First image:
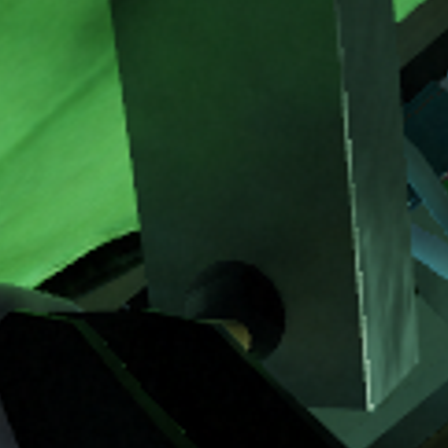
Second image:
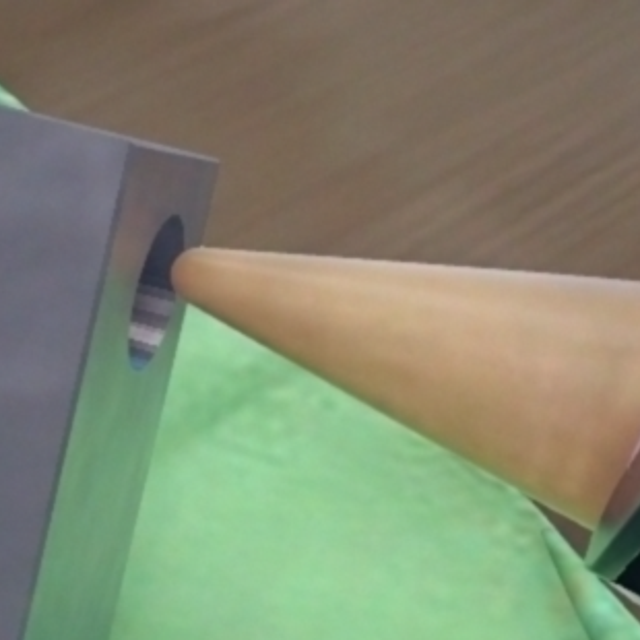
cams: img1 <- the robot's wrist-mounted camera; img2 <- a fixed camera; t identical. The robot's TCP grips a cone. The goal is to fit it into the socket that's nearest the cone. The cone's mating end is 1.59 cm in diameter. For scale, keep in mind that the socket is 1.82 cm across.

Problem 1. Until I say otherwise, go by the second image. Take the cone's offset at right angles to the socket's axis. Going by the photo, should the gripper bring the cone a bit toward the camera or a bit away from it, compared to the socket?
A bit away from the camera, 1.5 mm.

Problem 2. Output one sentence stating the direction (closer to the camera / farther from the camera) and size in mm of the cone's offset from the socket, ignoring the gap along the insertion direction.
The cone is 1.5 mm closer to the camera.

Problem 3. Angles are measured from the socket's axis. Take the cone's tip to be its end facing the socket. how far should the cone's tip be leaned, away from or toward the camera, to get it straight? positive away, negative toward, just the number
+2.1°

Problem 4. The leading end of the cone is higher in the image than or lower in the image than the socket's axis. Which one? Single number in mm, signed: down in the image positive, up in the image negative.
-3.2

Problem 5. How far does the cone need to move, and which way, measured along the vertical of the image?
3.2 mm toward the bottom

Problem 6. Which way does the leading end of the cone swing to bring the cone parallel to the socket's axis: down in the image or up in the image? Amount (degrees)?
Down, 2.6°

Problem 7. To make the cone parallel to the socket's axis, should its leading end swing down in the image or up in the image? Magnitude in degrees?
Down, 2.6°
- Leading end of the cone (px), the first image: (238, 335)
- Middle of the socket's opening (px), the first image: (233, 313)
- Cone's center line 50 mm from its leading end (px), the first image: (57, 425)
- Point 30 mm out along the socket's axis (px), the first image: (143, 367)
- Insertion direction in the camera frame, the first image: [0.47, -0.27, 0.84]
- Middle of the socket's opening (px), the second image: (157, 293)
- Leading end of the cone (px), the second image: (172, 268)
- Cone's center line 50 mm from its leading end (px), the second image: (601, 401)
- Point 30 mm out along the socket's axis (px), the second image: (412, 360)
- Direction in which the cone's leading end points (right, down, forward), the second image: [-0.95, -0.30, 0.07]
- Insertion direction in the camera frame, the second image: [-0.96, -0.26, 0.11]
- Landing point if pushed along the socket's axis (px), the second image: (161, 264)
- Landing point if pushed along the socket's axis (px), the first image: (242, 333)
